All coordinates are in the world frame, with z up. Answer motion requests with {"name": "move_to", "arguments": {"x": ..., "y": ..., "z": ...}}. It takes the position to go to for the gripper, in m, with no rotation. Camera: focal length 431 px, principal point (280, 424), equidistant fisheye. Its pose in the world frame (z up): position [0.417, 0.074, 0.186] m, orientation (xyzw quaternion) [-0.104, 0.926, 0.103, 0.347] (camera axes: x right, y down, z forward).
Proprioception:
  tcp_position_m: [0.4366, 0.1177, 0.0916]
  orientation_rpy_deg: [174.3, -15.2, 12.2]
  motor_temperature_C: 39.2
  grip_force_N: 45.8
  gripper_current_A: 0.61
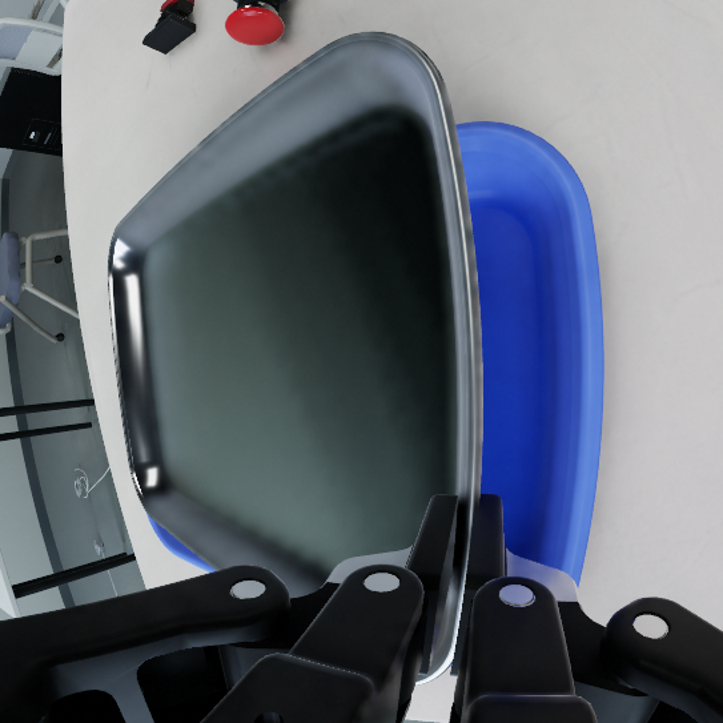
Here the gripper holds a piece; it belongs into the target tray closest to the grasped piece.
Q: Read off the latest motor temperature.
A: 39.2 C
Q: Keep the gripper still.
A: {"name": "move_to", "arguments": {"x": 0.4366, "y": 0.1177, "z": 0.0916}}
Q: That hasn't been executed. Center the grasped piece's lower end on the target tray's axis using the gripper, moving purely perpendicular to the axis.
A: {"name": "move_to", "arguments": {"x": 0.4369, "y": 0.1351, "z": 0.0916}}
